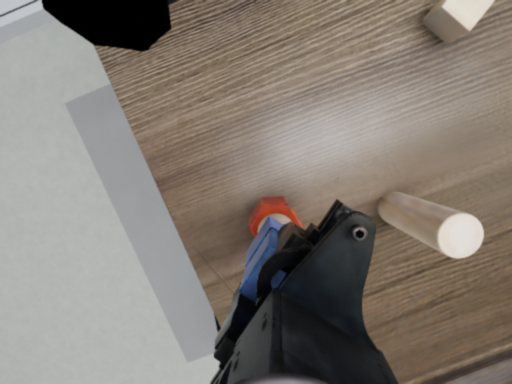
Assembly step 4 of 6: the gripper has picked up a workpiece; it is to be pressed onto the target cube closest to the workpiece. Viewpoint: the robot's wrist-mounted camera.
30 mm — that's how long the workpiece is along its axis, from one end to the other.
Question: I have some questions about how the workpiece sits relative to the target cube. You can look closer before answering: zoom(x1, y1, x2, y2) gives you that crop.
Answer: zoom(190, 200, 330, 340)
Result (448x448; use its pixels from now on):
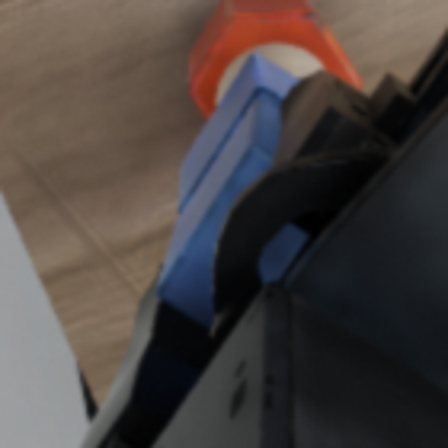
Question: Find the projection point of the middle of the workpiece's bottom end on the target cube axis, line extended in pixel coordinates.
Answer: [283, 194]
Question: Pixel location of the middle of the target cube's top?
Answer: [281, 188]
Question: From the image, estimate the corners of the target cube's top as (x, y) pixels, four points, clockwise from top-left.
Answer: [260, 81], [390, 160], [302, 291], [174, 216]
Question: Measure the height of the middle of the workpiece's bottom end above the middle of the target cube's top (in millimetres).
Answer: 3.1 mm
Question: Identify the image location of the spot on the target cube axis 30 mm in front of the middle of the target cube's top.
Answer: [297, 255]
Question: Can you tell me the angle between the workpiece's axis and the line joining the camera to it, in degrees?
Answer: 20°
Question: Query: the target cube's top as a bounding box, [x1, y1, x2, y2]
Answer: [174, 81, 390, 291]
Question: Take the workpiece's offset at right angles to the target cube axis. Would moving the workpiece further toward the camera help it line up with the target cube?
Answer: Yes
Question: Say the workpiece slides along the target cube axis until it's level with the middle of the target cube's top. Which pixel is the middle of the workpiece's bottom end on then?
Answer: [281, 196]
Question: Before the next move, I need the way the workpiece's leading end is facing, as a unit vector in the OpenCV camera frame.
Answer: [0.07, -0.12, 0.99]
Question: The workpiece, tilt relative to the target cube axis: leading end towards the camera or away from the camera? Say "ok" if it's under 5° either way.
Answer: ok
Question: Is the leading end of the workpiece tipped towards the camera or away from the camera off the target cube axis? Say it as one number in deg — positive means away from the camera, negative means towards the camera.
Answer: 2
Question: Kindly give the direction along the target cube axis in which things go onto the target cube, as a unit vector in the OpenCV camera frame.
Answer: [-0.01, -0.13, 0.99]
